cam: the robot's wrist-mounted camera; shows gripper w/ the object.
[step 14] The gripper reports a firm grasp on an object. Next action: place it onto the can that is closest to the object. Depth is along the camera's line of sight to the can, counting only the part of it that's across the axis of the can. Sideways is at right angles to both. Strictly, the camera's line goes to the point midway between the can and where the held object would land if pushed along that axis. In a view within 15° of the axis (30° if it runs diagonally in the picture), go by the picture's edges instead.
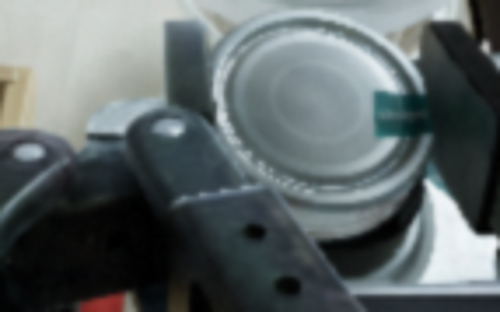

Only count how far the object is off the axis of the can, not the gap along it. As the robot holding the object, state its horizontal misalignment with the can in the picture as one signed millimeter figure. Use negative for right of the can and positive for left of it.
+5.5 mm

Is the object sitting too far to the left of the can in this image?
Yes

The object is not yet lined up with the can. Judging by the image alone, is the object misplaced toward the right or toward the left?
Toward the left

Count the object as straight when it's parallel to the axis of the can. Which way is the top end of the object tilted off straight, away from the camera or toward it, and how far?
Toward the camera, 3.7 degrees

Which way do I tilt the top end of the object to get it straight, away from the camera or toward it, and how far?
Away from the camera, 3.7 degrees
